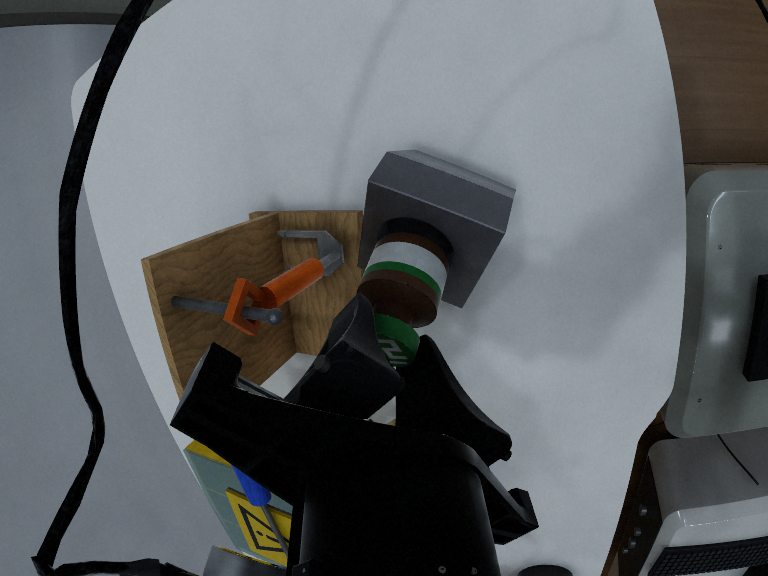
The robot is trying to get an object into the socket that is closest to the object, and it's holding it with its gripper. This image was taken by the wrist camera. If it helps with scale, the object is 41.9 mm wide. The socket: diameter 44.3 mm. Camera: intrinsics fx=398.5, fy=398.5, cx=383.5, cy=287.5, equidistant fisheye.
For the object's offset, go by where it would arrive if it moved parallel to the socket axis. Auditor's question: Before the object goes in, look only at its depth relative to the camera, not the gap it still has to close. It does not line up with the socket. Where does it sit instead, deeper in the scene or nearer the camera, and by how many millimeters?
Deeper in the scene, 4 mm

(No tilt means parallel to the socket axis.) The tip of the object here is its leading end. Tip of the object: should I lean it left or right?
Right.

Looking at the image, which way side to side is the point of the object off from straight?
Left
